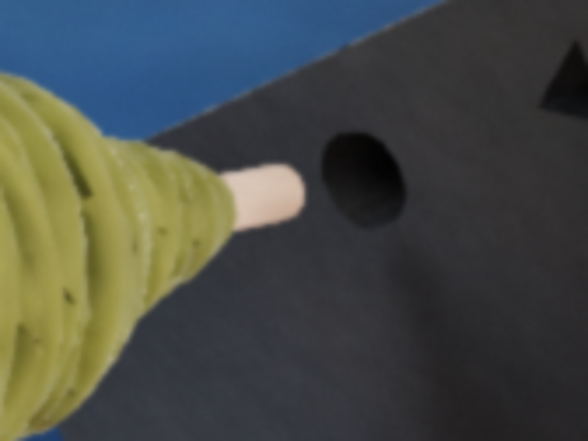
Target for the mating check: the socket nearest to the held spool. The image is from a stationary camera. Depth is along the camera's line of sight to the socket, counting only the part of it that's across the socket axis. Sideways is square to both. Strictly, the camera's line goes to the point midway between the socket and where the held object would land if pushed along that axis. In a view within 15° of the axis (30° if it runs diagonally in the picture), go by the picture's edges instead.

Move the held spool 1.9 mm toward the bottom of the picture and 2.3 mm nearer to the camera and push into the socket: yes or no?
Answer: No. That move goes the wrong way. Tilt the held spool's rear end 8.5 degrees toward the bottom of the picture and 10.1 degrees further from the camera, pivoting on its leading end. Shift the held spool 1.9 mm toward the bottom of the picture and 2.3 mm further from the camera. Then push it straight in.
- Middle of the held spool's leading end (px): (285, 191)
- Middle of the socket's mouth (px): (363, 179)
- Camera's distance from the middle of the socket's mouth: 24.4 cm
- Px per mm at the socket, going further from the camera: 9.1
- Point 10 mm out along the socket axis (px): (282, 220)
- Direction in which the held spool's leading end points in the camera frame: [0.64, -0.03, 0.77]
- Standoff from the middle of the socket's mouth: 10.6 mm
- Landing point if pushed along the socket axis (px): (370, 148)
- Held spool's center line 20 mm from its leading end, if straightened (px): (108, 278)
